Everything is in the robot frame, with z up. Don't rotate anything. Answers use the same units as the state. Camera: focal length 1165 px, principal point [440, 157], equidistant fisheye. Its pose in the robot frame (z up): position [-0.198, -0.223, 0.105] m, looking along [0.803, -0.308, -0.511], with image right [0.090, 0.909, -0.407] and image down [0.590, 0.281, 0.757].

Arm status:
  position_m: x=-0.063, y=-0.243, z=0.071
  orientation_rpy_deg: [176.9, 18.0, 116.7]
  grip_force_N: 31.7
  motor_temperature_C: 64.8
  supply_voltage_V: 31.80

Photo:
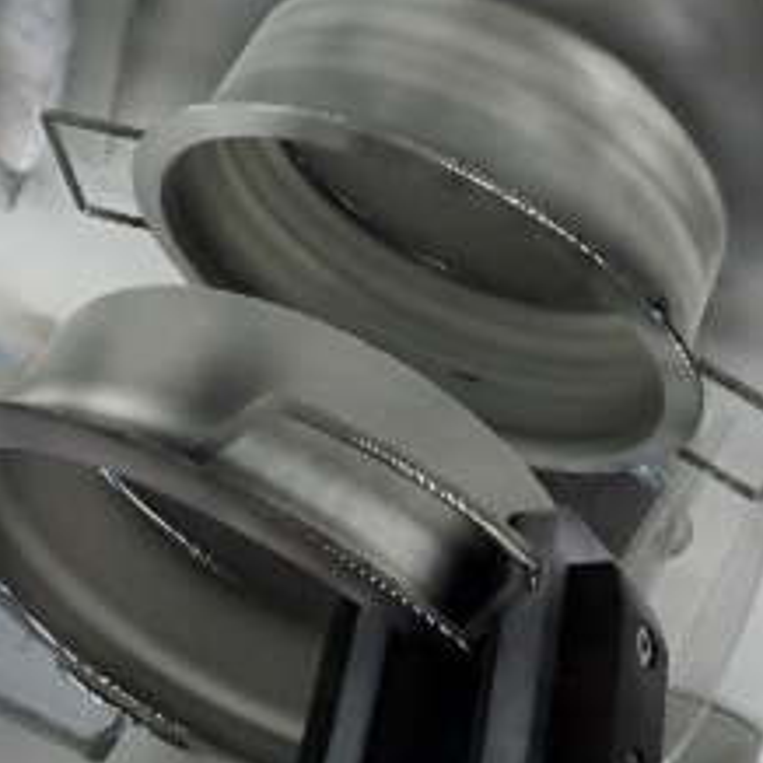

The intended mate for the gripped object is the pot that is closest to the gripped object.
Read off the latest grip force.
31.7 N
